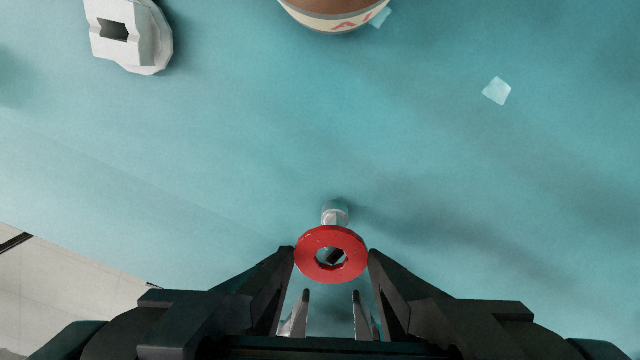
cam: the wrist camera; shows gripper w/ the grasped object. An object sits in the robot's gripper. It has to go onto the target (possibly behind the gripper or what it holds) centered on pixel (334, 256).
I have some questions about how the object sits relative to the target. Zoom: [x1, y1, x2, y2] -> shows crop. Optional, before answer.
[260, 200, 380, 320]
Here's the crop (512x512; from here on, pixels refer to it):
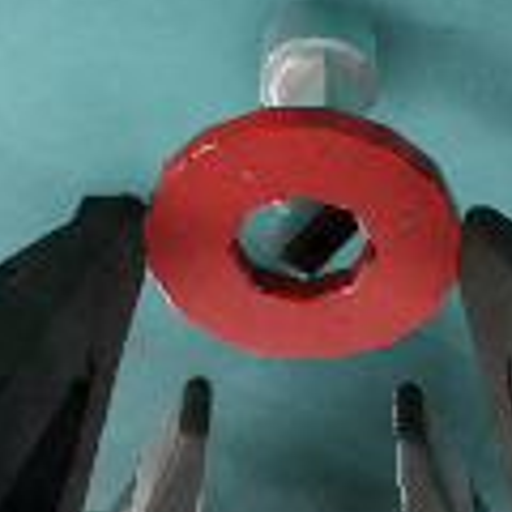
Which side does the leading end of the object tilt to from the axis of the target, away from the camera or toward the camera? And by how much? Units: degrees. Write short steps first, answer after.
If it were straight, the object would be seen about 42° from end-on
It's seen about 45° from end-on
Its tail end leans 45 - 42 = 3° away from the camera, so its leading end points toward the camera
Answer: toward, 3°
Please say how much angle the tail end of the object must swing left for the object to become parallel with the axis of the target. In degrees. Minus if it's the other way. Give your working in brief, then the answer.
Leading end at (301, 225)
10 mm back along its center line: (300, 281)
If it were straight, that would be at (300, 278)
The difference has a component of 0.2 px left
At about 7.6 px/mm, that's 0.2 / 7.6 = 0.0 mm
Its tail end leans asin(0.0 / 10) = 0° that way
Answer: 0
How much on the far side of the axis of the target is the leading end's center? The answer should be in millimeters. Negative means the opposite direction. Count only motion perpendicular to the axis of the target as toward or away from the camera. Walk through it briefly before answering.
Leading end at (301, 225), target at (318, 241)
Gap along the axis ≈ 4.9 mm
Pushed straight on, it lands at (302, 202)
Its miss has a component of 38.7 px toward the camera
Scale that way ≈ 5.35 px/mm
Offset = 38.7 / 5.35 = 7.2 mm
Answer: -7.2
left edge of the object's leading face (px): (146, 220)
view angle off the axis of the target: 42°
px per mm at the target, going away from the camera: 5.2
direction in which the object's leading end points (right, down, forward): [0.06, -0.48, 0.88]
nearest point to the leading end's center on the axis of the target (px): (318, 265)
